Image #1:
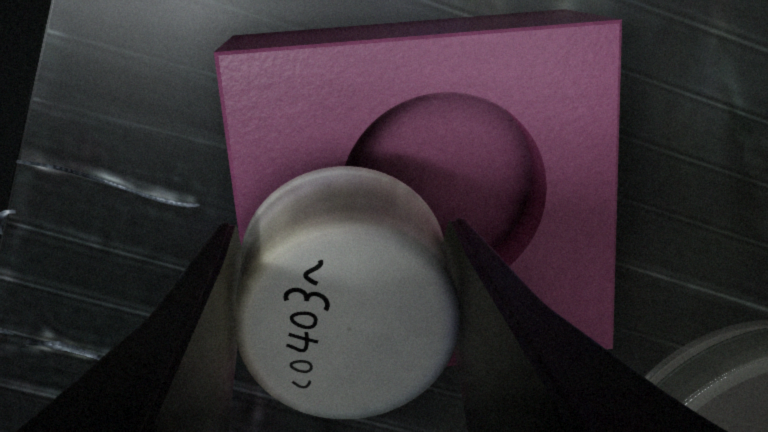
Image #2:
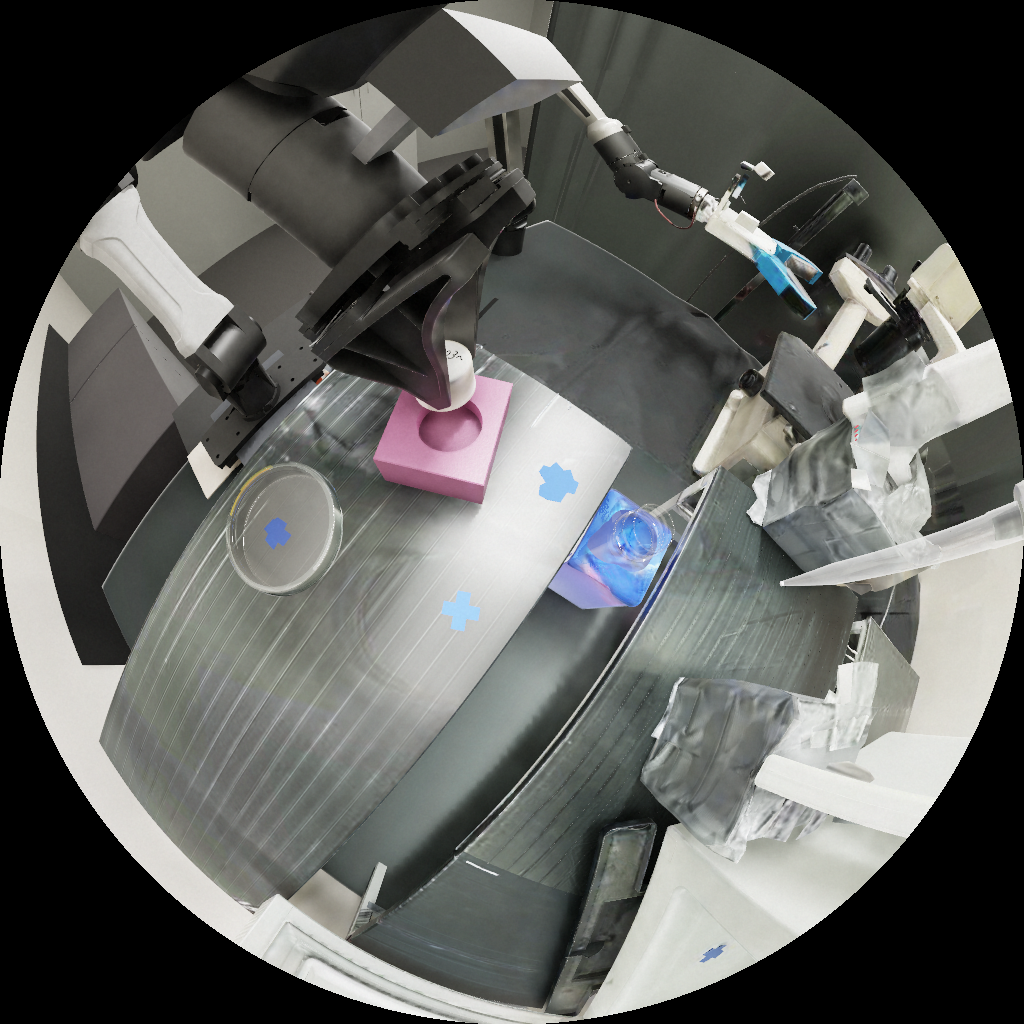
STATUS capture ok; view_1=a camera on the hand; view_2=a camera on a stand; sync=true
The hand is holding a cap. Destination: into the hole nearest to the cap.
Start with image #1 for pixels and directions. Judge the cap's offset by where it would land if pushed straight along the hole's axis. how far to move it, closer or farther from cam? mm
closer, 5 mm

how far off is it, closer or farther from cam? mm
farther, 5 mm

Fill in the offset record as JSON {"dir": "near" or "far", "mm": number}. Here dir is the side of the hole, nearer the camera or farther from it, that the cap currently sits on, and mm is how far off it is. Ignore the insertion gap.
{"dir": "far", "mm": 5}

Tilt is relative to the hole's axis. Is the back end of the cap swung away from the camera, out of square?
Yes

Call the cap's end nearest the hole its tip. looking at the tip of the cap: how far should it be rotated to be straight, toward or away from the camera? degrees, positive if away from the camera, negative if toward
+4°

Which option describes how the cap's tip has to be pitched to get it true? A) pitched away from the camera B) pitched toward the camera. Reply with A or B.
A

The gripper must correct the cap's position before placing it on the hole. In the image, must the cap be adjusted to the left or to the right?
To the right

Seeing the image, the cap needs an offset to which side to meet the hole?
The right
